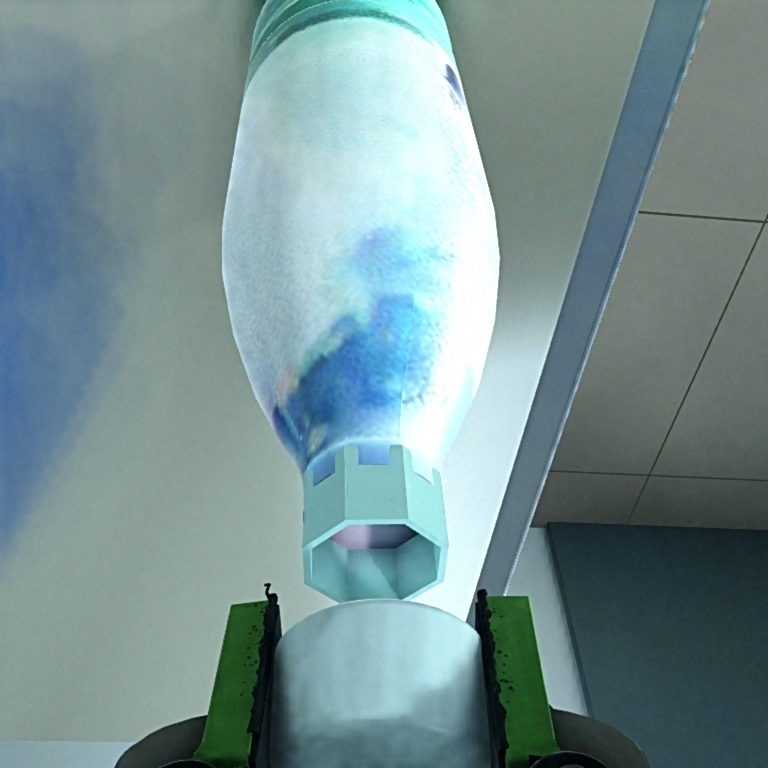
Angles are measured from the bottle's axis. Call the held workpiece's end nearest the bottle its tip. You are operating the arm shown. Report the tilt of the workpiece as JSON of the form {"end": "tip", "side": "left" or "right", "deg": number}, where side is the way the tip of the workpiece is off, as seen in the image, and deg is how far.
{"end": "tip", "side": "right", "deg": 2}
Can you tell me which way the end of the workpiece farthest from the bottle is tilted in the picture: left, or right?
Left
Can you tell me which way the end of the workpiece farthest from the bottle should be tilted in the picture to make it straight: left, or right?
Right
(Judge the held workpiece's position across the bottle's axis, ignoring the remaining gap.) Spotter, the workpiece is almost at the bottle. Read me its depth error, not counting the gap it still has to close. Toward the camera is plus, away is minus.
+9 mm
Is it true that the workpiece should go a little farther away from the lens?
Yes
